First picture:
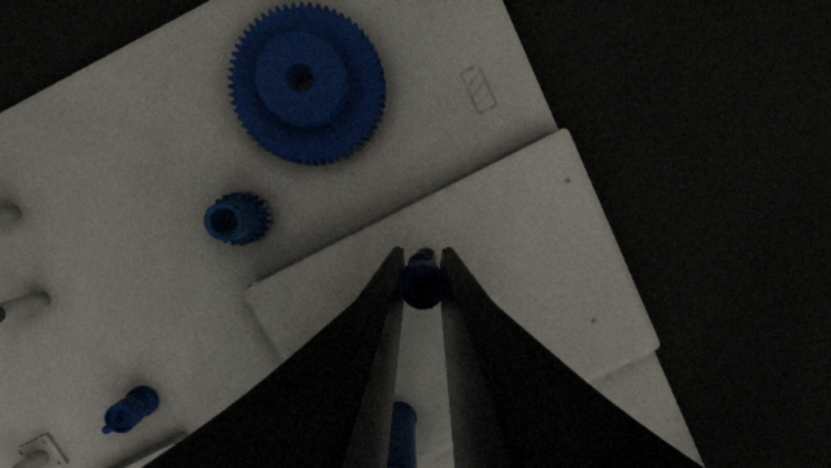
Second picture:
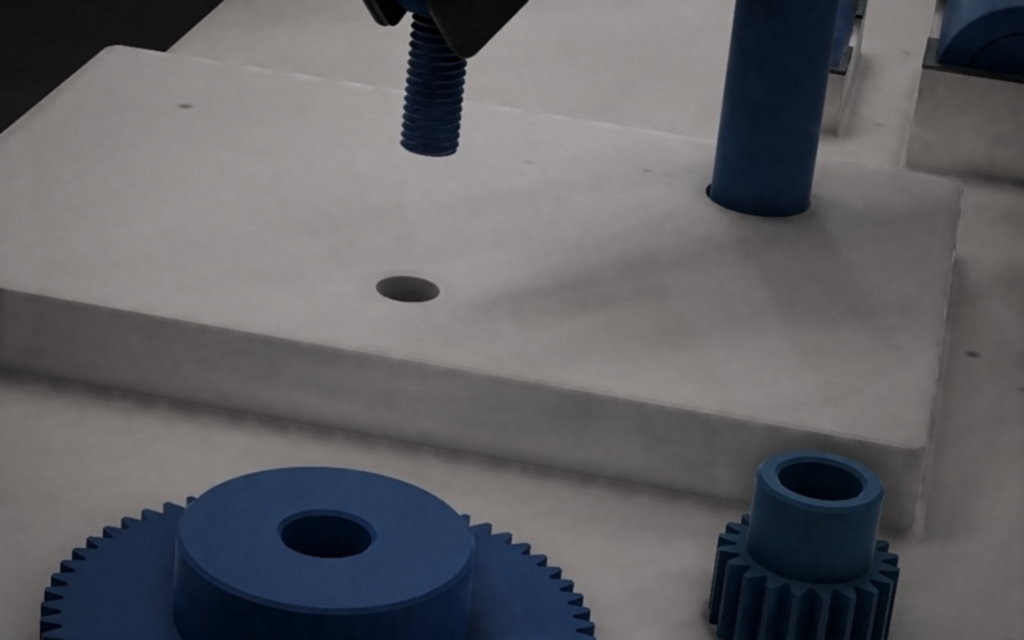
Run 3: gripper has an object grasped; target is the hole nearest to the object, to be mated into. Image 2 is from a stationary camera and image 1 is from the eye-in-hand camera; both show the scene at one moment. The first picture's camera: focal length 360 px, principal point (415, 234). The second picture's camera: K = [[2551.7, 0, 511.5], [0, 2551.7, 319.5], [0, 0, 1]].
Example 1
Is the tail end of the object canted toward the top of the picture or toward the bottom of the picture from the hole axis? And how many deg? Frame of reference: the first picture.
0°

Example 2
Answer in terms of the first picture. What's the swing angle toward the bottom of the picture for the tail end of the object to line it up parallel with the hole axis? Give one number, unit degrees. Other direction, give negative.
0

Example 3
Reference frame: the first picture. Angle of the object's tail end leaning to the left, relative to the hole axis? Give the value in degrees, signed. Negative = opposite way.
0

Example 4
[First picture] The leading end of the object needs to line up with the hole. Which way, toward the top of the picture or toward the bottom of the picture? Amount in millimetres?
2.3 mm down

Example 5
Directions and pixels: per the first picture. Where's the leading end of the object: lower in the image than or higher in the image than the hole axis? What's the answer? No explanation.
Higher

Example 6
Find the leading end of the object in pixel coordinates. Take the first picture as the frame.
(419, 264)

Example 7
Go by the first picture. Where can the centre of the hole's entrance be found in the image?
(425, 258)

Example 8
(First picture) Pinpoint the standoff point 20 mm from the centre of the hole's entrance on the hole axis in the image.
(428, 268)

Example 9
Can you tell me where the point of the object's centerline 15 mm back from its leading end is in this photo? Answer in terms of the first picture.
(420, 274)

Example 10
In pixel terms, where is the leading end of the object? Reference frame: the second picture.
(428, 148)

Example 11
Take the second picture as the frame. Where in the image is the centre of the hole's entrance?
(407, 288)

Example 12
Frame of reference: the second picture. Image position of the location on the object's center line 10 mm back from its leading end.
(435, 79)

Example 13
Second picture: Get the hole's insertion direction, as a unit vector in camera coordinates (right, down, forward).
[-0.09, 0.91, 0.41]

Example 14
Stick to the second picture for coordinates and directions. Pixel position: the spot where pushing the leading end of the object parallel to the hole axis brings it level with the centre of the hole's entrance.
(415, 300)

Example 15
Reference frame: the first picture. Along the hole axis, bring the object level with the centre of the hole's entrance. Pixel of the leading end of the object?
(417, 252)
